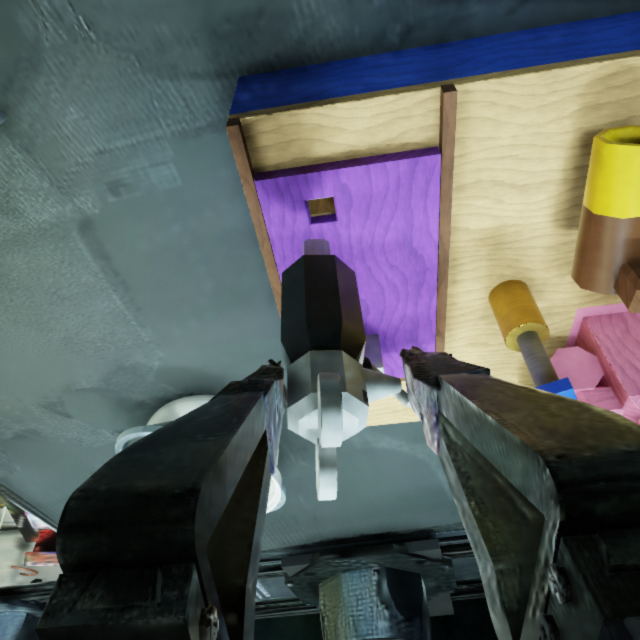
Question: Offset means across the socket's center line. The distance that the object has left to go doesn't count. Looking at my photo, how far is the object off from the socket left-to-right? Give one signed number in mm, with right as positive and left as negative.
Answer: -3 mm
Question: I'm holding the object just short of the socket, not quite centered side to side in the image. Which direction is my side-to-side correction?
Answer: Rightward.
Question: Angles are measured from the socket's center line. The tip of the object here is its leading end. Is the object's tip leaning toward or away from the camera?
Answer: It's leaning away from the camera.
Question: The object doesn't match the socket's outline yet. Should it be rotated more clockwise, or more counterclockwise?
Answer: It should be rotated more counterclockwise.
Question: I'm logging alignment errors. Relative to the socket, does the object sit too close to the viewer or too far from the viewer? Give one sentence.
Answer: It sits too far from the viewer.
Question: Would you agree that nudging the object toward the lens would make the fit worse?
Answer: No
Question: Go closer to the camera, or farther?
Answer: Closer.
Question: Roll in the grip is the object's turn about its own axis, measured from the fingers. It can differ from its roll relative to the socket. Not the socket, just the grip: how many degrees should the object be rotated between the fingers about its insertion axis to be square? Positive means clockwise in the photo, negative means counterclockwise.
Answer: -5°
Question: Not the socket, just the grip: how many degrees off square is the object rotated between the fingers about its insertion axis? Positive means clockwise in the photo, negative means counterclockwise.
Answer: 5°
